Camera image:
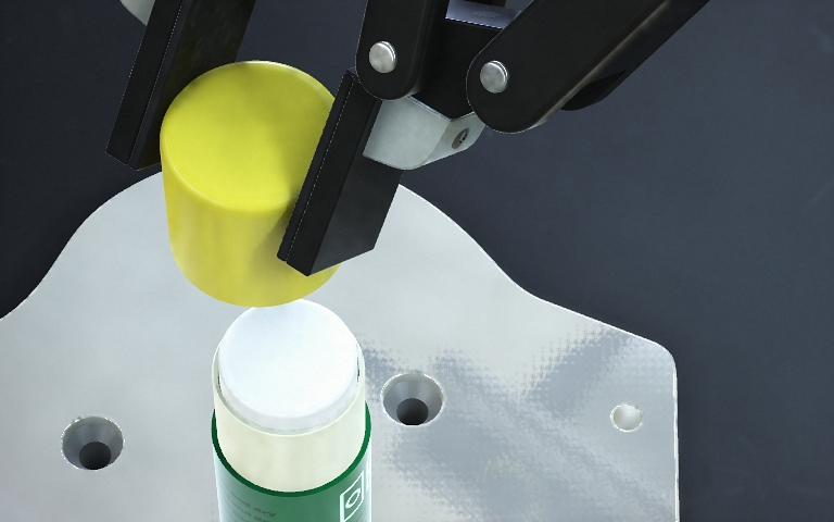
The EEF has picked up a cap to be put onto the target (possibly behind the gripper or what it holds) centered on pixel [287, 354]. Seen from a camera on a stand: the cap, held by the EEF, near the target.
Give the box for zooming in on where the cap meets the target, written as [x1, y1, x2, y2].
[10, 0, 460, 450]
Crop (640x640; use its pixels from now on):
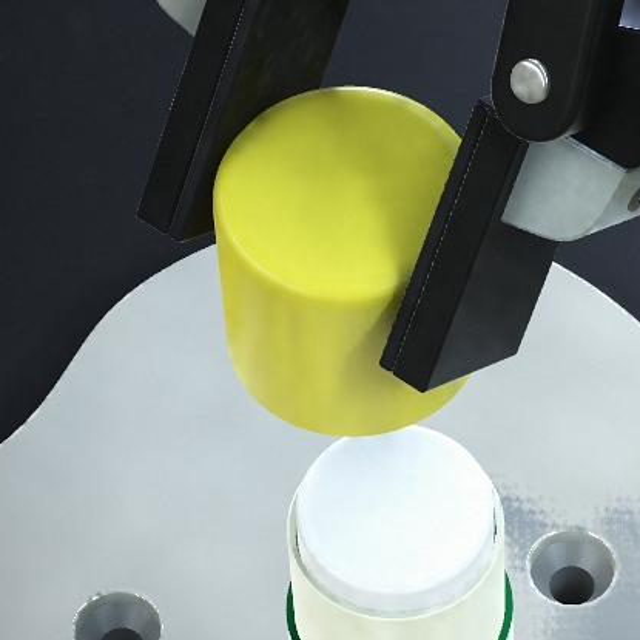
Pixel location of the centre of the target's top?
x=394, y=504
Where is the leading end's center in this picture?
x=355, y=329
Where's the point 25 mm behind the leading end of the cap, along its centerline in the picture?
x=347, y=208
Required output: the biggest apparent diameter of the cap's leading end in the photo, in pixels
258 px
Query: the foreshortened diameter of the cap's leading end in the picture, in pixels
212 px
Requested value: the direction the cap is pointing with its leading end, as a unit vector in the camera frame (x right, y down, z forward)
[-0.01, 0.55, 0.83]
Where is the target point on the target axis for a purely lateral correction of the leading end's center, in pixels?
x=390, y=420
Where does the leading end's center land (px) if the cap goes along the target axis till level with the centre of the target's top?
x=360, y=415
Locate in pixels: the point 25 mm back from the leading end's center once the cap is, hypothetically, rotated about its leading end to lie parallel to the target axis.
x=347, y=210
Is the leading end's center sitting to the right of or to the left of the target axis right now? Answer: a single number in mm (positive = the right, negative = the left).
-3.5
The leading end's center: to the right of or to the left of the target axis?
Left
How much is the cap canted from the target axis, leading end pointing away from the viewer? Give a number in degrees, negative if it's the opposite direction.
-1
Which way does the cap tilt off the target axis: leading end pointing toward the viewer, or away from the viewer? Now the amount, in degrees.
Toward, 1°
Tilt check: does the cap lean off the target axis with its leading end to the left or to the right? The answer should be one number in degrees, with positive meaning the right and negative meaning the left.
0
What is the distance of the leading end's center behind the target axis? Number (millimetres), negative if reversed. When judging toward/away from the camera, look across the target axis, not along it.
13.2
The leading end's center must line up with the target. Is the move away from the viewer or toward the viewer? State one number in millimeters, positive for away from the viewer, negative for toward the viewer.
-13.2
